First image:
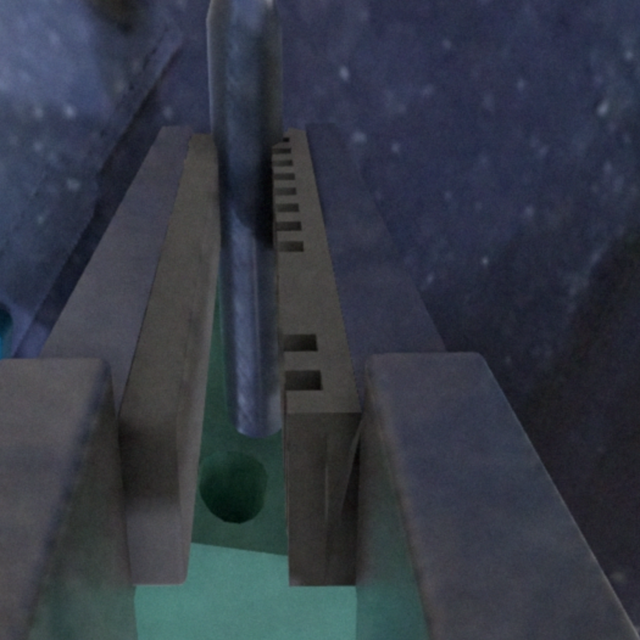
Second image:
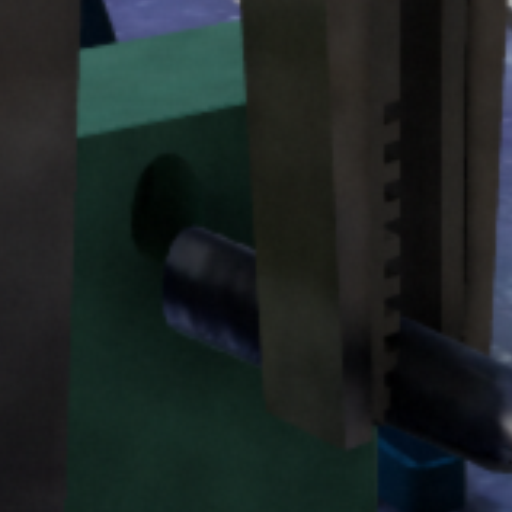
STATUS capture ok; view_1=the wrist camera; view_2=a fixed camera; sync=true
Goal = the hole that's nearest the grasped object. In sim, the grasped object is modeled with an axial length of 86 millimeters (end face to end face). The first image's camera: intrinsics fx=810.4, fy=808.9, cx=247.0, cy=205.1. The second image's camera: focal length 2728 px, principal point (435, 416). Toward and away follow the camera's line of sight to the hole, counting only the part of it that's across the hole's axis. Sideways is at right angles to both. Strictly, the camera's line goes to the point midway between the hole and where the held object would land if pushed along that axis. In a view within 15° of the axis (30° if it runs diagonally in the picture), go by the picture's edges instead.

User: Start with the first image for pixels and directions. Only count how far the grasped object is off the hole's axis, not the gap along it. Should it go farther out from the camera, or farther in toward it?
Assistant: Farther in toward the camera, 5 mm.
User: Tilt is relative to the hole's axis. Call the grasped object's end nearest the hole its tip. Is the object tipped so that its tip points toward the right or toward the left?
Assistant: Its tip points toward the right.
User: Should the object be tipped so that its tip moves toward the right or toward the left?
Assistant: Its tip should move toward the left.
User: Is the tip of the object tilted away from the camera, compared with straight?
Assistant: Yes
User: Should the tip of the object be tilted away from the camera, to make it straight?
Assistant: No
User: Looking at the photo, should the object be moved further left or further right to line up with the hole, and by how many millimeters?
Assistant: Further left, 1 mm
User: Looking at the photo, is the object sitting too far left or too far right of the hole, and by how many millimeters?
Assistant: Too far right, 1 mm
